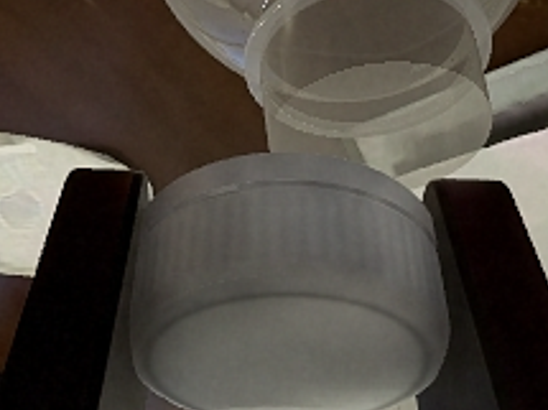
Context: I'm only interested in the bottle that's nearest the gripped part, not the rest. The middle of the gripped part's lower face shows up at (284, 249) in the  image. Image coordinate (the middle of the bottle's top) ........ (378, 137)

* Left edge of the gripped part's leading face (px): (139, 259)
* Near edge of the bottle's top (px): (377, 61)
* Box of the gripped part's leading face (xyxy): [134, 149, 435, 324]
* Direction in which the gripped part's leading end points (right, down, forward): [0.02, -0.68, 0.73]
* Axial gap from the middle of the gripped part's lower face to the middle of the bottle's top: 13.9 mm
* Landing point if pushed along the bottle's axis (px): (277, 134)

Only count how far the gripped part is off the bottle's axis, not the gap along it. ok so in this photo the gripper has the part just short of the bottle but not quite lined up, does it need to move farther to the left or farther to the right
farther to the right

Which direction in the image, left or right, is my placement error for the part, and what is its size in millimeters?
Left, 10.9 mm

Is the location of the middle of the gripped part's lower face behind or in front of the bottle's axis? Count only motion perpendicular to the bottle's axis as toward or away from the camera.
In front

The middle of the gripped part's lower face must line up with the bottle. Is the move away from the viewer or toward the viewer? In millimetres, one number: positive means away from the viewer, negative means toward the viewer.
2.5

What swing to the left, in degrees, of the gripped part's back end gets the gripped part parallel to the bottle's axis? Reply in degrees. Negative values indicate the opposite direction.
-1

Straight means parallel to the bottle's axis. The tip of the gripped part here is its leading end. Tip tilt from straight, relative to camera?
6° away from the camera.
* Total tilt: 7°
